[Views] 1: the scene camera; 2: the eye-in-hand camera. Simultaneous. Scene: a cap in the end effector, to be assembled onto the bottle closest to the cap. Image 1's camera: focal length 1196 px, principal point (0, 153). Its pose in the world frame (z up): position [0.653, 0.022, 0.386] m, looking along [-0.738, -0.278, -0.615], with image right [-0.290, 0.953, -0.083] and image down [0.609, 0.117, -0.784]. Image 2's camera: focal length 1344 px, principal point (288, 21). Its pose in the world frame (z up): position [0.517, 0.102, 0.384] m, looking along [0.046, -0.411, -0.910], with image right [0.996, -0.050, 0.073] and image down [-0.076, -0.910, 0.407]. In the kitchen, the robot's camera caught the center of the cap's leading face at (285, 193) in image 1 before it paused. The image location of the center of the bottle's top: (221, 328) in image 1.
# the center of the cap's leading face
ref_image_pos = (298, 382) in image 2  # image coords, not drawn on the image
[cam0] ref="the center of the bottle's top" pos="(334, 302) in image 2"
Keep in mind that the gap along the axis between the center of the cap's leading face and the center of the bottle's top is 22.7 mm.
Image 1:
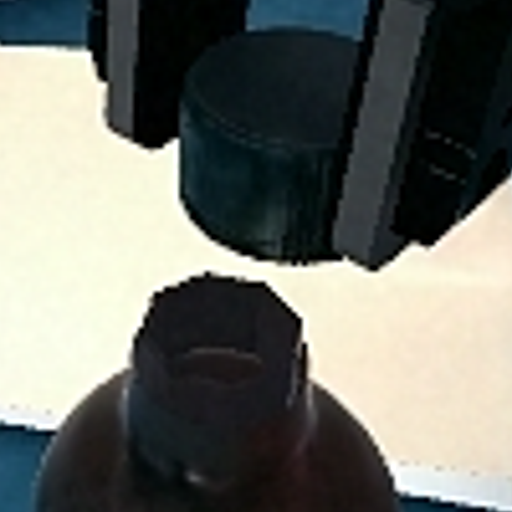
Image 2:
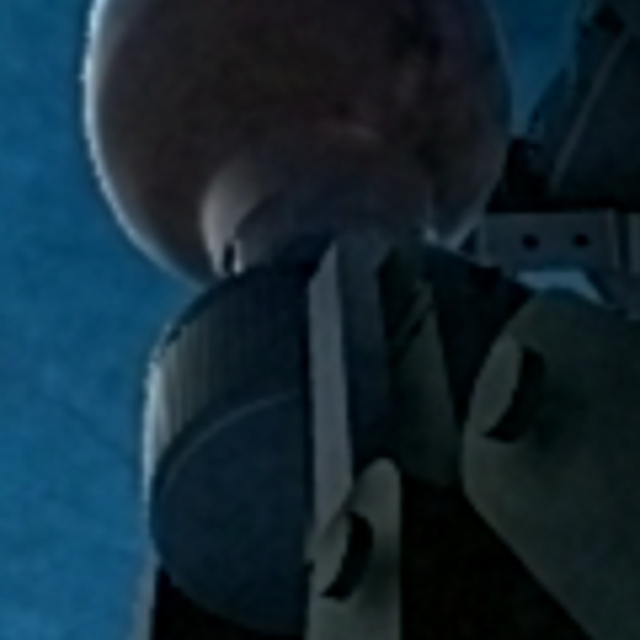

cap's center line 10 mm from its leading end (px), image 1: (292, 136)
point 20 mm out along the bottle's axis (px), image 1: (225, 228)
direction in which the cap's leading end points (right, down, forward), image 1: [0.06, 0.79, 0.61]
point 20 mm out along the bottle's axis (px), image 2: (354, 417)
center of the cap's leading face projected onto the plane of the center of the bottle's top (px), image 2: (282, 254)
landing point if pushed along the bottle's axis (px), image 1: (276, 308)

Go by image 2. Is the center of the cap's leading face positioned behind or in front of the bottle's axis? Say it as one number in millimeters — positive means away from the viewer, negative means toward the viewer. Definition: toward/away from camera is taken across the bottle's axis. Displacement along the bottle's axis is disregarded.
-8

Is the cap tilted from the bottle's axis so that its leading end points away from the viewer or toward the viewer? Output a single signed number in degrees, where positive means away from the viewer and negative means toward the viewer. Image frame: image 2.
1

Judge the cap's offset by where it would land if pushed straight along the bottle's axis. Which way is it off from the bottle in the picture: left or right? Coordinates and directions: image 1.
Right

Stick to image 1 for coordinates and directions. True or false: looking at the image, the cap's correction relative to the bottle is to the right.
False

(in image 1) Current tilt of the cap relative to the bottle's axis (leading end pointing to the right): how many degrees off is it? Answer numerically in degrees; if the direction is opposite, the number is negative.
-1
